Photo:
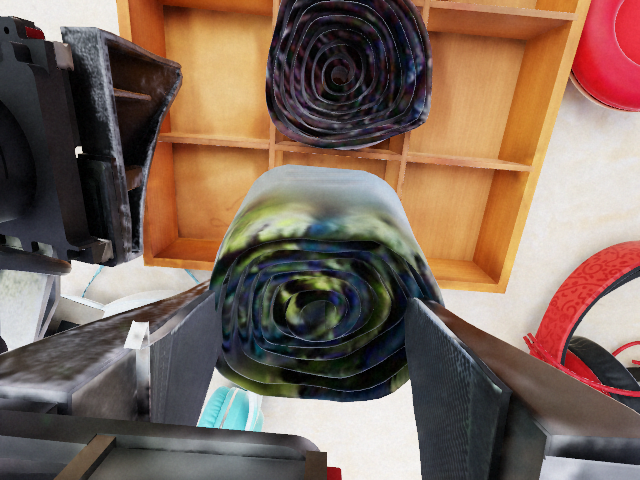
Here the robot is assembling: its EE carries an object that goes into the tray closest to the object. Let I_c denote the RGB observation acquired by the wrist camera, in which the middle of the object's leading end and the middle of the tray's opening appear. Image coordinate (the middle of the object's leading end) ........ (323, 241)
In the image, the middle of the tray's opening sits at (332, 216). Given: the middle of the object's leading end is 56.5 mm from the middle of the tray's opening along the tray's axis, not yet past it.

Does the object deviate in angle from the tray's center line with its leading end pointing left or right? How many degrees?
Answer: Right, 2°

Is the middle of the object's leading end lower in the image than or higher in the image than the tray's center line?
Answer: Higher

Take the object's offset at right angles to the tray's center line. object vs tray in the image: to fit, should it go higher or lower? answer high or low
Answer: low

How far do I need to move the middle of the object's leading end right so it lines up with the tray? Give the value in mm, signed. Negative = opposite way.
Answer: 6.6

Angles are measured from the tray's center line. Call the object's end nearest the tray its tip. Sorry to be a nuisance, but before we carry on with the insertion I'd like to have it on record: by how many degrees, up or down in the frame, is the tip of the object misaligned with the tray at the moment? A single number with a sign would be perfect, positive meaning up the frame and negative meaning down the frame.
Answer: +12°

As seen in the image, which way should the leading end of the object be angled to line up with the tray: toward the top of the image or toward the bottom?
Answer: bottom
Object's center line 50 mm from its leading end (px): (319, 307)
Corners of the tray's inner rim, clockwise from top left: (274, 149), (401, 159), (383, 275), (270, 267)
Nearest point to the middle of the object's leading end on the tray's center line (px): (335, 245)
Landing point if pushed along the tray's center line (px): (322, 213)
